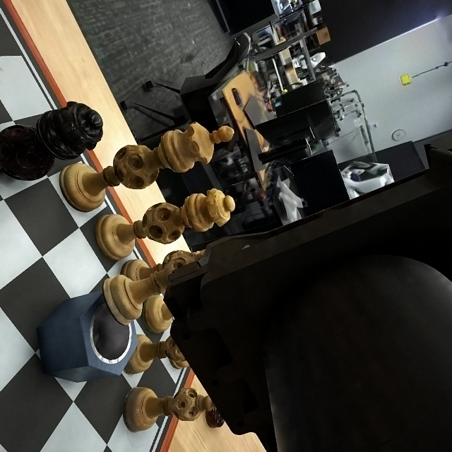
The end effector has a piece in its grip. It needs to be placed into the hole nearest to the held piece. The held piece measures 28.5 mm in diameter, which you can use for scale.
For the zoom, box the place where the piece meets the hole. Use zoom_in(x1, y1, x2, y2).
zoom_in(30, 240, 190, 400)
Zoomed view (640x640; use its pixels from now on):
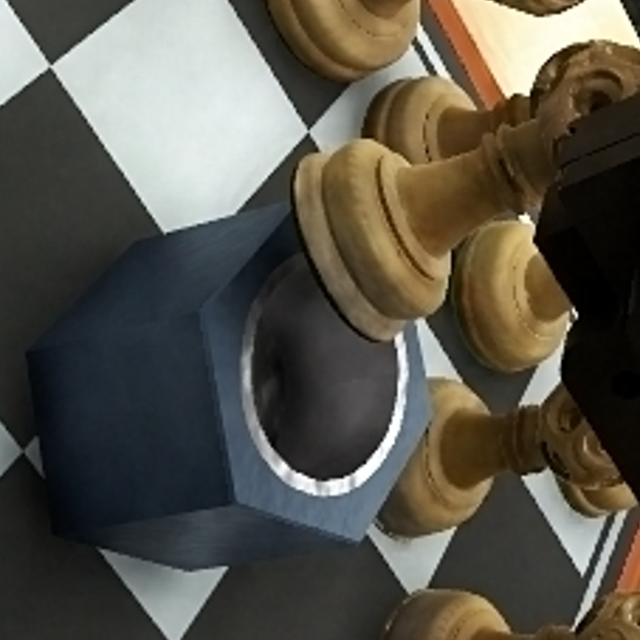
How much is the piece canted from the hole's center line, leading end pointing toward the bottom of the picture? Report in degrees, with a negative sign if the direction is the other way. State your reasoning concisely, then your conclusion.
Leading end at x=343, y=249
30 mm back along its center line: x=536, y=155
If it were straight, that would be at x=521, y=206
The difference has a component of 50.0 px toward the top of the picture
At about 7.37 px/mm, that's 50.0 / 7.37 = 6.8 mm
Its tail end leans asin(6.8 / 30) = 13° that way, so its leading end points toward the bottom of the picture
So: +13
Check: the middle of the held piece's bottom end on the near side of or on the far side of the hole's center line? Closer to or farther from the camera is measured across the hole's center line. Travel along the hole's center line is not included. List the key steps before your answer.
Leading end at x=343, y=249, hole at x=329, y=368
Gap along the axis ≈ 12.2 mm
Pushed straight in, it lands at x=276, y=266
Its miss has a component of 37.0 px to the near side
Scale that way ≈ 4.93 px/mm
Offset = 37.0 / 4.93 = 7.5 mm
So: near side
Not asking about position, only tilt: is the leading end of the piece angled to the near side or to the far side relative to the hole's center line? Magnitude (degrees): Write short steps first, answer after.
If it were straight, the piece would be seen about 50° from end-on
It's seen about 70° from end-on
Its tail end leans 70 - 50 = 20° to the far side, so its leading end points to the near side
So: near side, 20°
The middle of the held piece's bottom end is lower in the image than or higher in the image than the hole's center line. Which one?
higher
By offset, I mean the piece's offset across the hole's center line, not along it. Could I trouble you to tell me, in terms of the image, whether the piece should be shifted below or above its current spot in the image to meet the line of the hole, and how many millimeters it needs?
Below, 15.8 mm
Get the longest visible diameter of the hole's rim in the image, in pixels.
219 px
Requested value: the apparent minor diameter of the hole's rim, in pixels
147 px
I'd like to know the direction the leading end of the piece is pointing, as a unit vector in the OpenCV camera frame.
[-0.90, 0.44, -0.02]
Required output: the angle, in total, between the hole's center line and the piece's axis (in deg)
23°
